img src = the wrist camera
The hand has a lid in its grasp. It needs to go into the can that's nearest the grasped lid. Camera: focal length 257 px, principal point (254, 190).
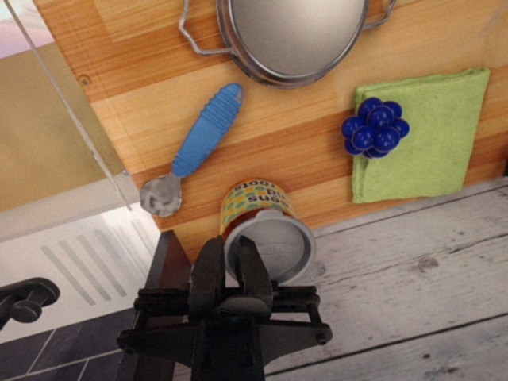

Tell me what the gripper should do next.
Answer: Move the lid 3.5 mm left. Then slide it straight in.

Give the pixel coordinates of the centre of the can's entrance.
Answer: (262, 243)

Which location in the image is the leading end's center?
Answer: (268, 249)

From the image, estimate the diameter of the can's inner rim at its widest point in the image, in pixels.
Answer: 81 px

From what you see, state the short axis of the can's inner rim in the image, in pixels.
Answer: 63 px

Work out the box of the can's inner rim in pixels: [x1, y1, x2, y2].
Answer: [221, 208, 301, 273]

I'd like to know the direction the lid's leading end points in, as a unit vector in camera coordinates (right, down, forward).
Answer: [-0.08, -0.45, 0.89]

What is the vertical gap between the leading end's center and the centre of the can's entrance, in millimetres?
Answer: 9.0 mm

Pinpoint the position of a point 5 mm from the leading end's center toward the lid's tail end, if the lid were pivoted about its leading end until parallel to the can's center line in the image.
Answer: (269, 253)

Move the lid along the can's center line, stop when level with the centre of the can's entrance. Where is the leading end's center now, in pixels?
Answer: (266, 241)
